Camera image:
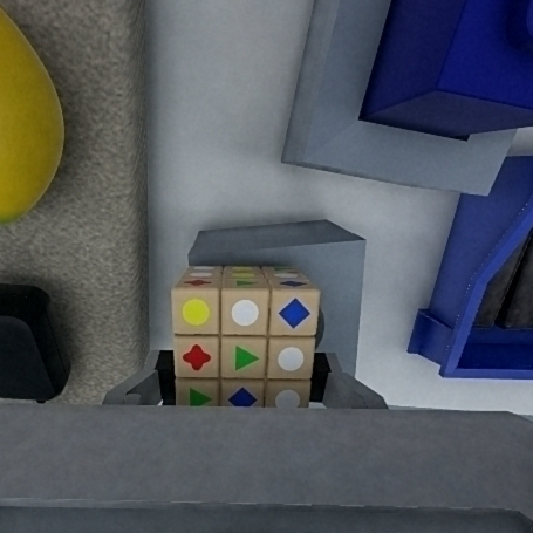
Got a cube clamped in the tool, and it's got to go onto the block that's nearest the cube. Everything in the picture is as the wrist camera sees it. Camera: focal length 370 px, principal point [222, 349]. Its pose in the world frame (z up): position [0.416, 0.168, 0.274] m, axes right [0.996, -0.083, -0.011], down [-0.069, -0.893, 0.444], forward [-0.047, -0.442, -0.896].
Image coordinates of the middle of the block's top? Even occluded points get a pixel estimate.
[277, 329]
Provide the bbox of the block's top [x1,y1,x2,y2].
[187, 239, 367, 401]
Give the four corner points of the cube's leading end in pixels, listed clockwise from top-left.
[187, 265], [296, 266], [288, 366], [190, 365]
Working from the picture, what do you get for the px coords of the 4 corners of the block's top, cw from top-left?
[187, 254], [367, 239], [353, 392], [205, 401]
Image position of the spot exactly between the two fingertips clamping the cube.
[241, 360]
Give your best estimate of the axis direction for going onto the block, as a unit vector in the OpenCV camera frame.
[0.01, -0.44, 0.90]
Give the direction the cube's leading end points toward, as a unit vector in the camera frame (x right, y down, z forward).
[0.02, -0.36, 0.93]
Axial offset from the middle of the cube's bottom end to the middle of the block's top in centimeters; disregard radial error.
0.42 cm
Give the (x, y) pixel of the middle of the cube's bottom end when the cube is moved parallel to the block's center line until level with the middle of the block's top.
[240, 315]
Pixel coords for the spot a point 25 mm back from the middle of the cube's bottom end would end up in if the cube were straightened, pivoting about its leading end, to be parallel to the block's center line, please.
[242, 337]
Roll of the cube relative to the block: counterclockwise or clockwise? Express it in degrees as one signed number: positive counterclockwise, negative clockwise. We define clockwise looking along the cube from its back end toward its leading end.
-5
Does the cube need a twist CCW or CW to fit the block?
It needs a 5° twist CCW.
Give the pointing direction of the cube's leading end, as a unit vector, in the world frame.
[0.00, -0.09, -1.00]
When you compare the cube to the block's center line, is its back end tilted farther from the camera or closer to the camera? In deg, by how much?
5° closer
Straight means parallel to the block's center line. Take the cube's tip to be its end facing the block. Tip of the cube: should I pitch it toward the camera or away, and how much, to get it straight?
Toward, 5°
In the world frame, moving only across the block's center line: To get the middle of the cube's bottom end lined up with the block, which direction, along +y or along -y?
-y
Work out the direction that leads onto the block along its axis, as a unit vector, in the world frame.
[0.00, 0.00, -1.00]
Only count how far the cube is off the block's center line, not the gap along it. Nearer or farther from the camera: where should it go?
farther
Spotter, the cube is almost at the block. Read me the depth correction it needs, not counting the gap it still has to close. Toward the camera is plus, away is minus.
-12.8 mm
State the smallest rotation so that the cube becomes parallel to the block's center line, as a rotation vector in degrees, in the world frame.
[5, 0, 0]
